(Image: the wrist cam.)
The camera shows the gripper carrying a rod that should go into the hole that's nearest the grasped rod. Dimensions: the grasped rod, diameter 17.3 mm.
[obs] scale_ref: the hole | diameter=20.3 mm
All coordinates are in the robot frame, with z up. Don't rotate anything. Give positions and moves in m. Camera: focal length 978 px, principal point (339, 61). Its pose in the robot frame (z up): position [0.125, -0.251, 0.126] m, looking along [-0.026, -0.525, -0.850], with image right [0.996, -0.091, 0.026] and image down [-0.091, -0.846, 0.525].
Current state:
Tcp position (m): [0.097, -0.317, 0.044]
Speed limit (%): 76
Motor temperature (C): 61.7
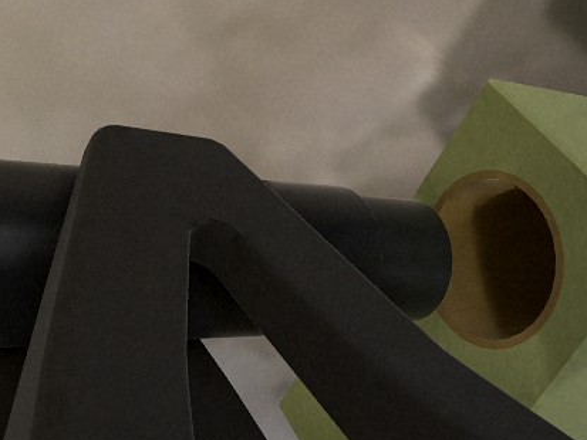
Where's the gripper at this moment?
[0.097, -0.317, 0.044]

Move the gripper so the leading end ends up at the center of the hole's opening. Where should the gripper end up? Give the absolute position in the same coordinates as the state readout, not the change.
[0.107, -0.318, 0.044]

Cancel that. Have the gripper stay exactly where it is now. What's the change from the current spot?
[0.000, 0.000, 0.000]

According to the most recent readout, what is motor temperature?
61.7 C
